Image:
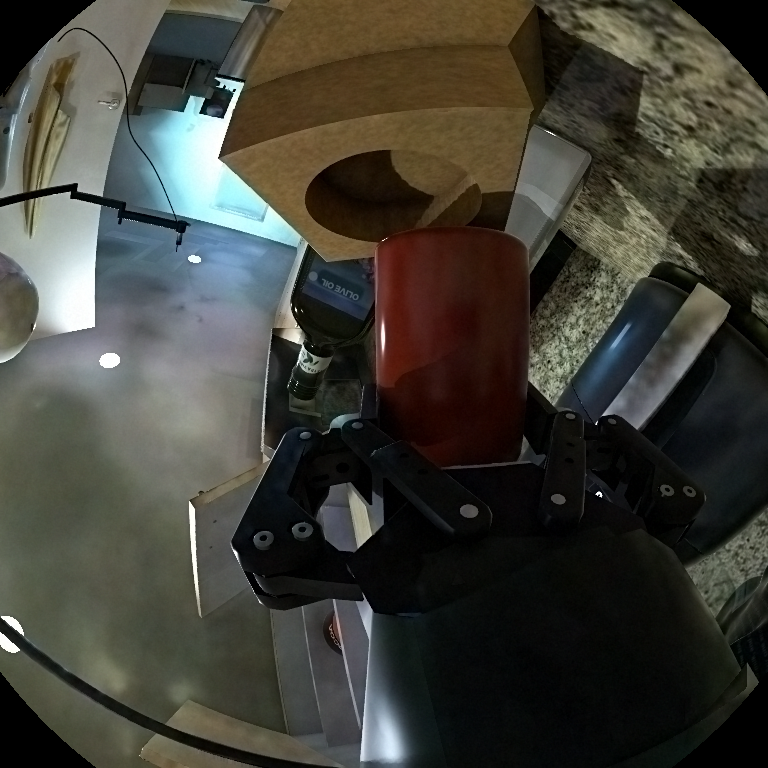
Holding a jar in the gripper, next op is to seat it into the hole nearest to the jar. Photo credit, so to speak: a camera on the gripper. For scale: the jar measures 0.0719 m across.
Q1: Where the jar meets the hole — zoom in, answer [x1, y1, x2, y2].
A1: [120, 60, 590, 530]
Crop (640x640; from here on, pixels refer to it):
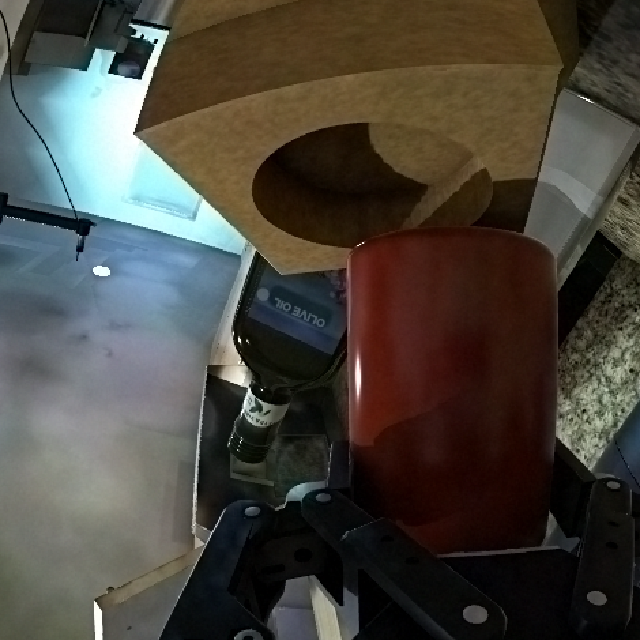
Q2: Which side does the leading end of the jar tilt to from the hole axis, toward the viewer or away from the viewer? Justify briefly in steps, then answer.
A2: If it were straight, the jar would be seen about 64° from end-on
It's seen about 77° from end-on
Its rear end leans 77 - 64 = 13° away from the viewer, so its leading end points toward the viewer
=> Toward
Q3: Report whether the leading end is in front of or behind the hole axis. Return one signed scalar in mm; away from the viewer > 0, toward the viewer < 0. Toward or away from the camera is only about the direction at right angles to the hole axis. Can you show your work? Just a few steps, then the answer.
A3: Leading end at (450, 250), hole at (372, 199)
Gap along the axis ≈ 7.5 mm
Pushed straight in, it lands at (449, 231)
Its miss has a component of 34.8 px away from the viewer
Scale that way ≈ 1.48 px/mm
Offset = 34.8 / 1.48 = 23.5 mm
=> 23.5
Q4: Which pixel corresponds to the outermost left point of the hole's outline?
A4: (258, 210)
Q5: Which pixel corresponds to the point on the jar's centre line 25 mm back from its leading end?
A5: (452, 321)
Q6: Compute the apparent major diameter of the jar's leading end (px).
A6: 199
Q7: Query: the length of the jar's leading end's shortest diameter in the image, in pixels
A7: 46
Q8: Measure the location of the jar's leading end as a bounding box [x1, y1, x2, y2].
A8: [351, 222, 550, 268]
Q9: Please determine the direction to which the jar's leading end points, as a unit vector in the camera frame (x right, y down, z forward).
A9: [-0.02, -0.98, -0.19]
